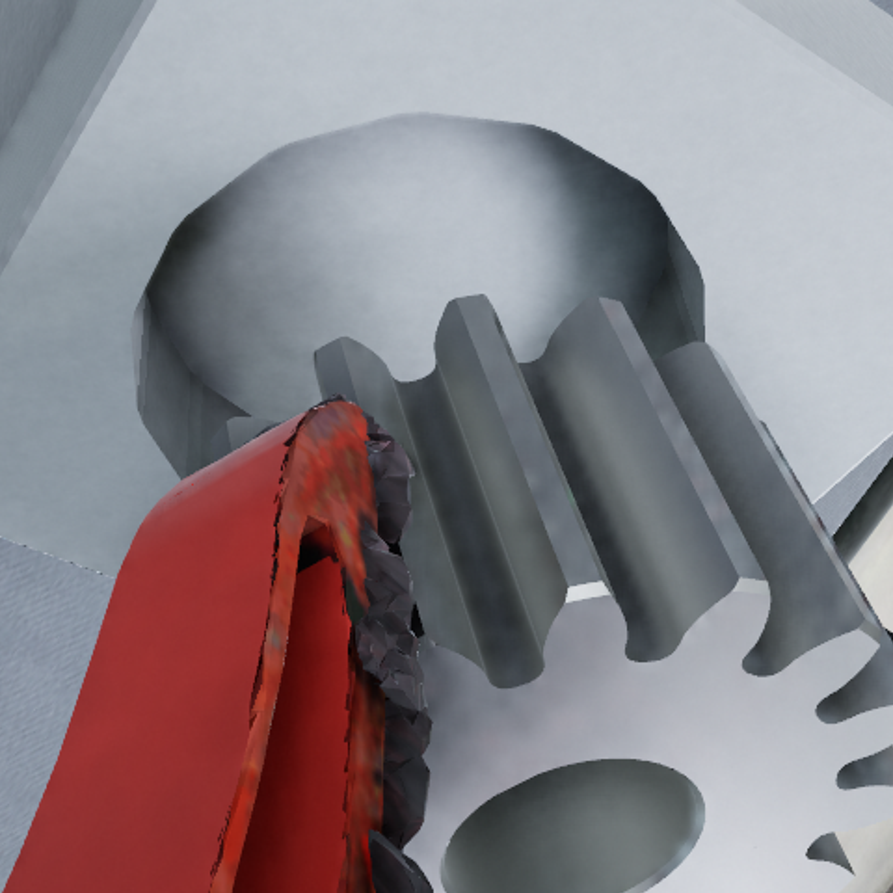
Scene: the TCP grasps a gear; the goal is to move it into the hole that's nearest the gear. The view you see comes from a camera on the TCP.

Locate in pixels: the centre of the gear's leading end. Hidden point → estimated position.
(472, 546)
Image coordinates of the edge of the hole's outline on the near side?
(385, 115)
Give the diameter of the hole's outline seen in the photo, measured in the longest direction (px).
579
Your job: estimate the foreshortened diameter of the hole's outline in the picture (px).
448
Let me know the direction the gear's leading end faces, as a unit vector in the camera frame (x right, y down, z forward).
[-0.20, -0.68, 0.71]
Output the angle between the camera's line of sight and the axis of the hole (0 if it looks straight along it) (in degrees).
40
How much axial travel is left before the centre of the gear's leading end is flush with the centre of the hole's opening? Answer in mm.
20.3 mm
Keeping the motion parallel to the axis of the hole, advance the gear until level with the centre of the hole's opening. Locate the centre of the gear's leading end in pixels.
(445, 358)
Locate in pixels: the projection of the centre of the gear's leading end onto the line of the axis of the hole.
(445, 558)
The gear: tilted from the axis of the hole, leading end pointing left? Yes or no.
yes
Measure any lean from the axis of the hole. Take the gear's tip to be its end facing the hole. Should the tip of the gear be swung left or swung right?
It should be swung right.
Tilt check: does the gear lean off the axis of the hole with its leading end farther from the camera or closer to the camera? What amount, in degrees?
1° farther
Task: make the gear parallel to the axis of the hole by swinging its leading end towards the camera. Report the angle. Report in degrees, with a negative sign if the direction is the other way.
+1
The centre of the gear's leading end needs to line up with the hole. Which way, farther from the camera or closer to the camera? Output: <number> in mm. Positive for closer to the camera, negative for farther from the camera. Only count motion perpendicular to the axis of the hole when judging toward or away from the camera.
-0.8
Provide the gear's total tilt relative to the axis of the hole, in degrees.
8
